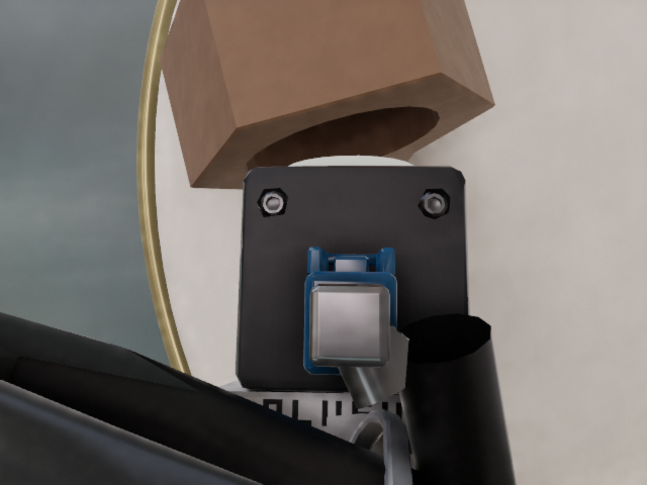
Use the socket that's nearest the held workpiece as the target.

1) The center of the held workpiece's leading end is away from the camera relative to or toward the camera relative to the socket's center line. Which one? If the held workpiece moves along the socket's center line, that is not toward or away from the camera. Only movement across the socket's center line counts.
away
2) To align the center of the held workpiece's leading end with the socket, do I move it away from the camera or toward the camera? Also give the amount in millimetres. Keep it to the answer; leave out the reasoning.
11 mm toward
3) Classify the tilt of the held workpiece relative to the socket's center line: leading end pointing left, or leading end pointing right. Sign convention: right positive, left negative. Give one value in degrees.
14
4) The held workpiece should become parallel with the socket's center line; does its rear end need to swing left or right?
right
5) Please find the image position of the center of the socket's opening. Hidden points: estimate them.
(341, 148)
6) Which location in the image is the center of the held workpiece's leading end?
(349, 171)
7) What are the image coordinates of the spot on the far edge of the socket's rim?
(347, 167)
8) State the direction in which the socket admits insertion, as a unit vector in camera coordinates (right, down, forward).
[-0.25, -0.96, 0.08]
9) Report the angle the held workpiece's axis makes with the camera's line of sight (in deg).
78
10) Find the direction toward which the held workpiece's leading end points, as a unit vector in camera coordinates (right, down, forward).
[0.00, -1.00, 0.08]
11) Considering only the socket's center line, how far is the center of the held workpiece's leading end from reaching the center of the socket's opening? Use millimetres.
6 mm
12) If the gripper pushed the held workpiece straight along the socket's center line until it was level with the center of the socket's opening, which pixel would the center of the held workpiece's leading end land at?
(345, 154)
